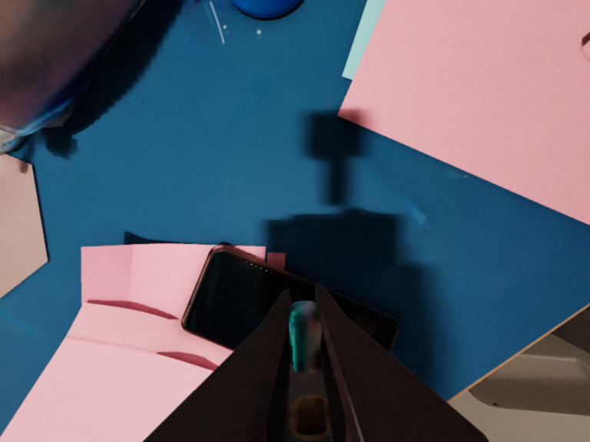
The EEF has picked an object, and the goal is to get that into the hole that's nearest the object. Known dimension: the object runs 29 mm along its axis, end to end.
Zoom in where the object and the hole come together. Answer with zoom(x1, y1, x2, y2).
zoom(210, 222, 430, 442)
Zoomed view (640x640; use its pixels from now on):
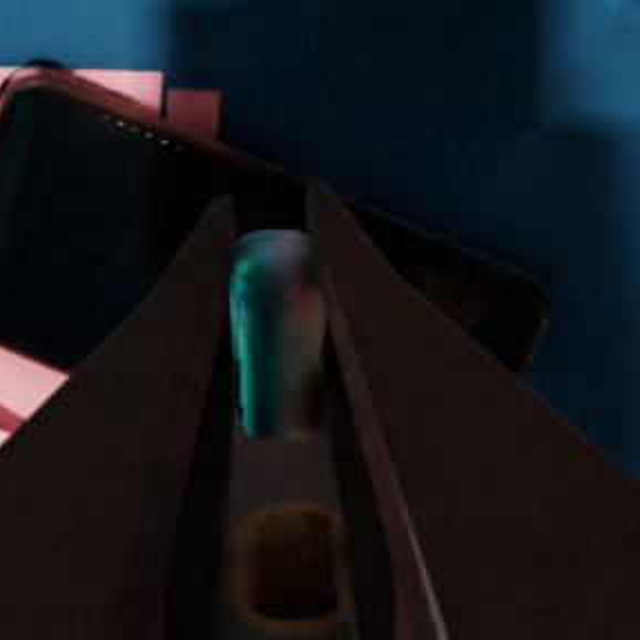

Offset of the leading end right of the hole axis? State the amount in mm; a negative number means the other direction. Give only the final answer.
0.5

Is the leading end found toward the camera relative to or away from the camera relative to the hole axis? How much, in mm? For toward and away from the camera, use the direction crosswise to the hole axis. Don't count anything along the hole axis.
away, 3.7 mm

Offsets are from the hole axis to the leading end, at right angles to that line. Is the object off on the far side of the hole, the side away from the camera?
Yes

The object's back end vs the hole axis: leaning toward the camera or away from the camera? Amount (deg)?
toward, 1 deg

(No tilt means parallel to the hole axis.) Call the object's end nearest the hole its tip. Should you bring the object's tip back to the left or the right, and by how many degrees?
The right, 3°

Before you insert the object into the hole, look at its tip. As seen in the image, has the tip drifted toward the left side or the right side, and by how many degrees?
The left side, 3 degrees
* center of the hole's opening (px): (292, 561)
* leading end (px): (282, 413)
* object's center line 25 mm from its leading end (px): (277, 265)
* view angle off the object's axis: 49 deg
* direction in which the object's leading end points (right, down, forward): [0.04, 0.99, 0.10]
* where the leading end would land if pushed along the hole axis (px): (293, 537)
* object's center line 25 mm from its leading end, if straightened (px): (268, 264)
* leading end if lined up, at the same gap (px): (280, 432)
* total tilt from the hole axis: 3 deg
